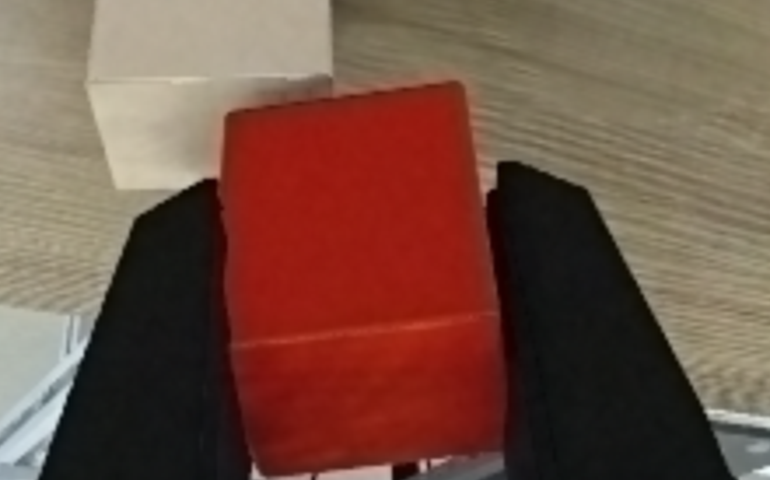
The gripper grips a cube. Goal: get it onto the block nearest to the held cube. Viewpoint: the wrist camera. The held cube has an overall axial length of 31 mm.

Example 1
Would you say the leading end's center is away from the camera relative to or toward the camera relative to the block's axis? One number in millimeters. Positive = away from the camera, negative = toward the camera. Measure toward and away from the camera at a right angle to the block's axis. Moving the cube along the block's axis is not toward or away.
-1
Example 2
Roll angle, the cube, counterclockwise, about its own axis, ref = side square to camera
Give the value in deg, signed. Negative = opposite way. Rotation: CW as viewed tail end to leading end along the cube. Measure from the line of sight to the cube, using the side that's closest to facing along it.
7
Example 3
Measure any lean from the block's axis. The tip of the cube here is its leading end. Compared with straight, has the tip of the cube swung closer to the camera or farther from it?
farther
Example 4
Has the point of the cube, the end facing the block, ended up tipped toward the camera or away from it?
Away from it
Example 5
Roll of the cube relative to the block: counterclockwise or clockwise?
counterclockwise
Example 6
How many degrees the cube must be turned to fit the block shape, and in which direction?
10° clockwise
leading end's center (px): (359, 166)
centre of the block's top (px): (217, 138)
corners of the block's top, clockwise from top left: (82, 83), (335, 76), (333, 184), (114, 192)
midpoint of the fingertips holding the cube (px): (363, 224)
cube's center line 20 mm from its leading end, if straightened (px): (368, 327)
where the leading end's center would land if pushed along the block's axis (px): (357, 129)
